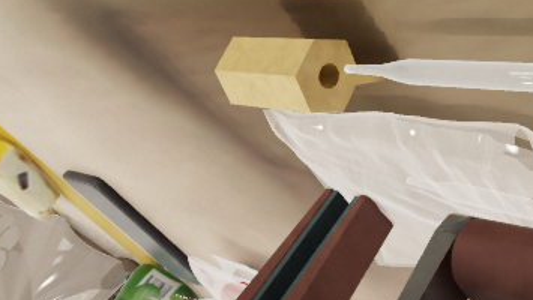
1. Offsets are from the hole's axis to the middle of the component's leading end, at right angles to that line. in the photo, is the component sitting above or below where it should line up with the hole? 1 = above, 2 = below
1
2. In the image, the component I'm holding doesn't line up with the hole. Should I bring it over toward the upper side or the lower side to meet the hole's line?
lower
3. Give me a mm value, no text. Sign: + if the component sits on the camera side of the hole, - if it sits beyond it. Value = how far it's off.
-1.7
